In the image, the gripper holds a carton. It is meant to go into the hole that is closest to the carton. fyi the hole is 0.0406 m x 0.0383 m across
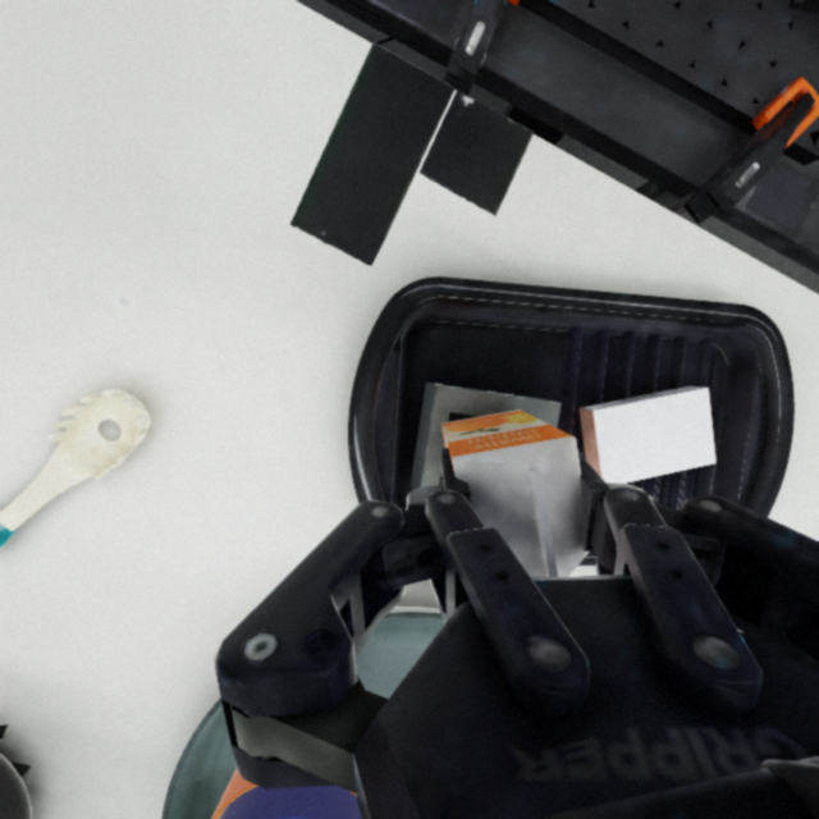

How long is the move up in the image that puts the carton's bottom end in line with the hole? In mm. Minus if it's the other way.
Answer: -2.4
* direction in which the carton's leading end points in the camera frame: [0.03, -0.11, 0.99]
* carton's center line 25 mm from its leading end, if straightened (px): [503, 464]
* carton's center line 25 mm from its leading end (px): [495, 464]
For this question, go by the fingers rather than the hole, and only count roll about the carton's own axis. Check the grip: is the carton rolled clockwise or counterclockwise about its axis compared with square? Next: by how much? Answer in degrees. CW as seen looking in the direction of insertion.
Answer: 9° counterclockwise
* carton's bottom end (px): [486, 452]
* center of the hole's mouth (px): [482, 454]
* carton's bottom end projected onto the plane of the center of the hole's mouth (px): [481, 449]
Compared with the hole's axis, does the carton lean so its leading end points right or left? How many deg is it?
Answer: 8° right
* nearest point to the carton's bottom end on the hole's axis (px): [487, 457]
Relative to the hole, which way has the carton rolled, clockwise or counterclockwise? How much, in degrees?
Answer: 19° counterclockwise
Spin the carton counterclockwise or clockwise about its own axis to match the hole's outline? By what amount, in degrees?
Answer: 19° clockwise
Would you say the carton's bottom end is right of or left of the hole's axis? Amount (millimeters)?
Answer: 0.3 mm left
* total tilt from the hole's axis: 8°
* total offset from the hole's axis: 2.5 mm
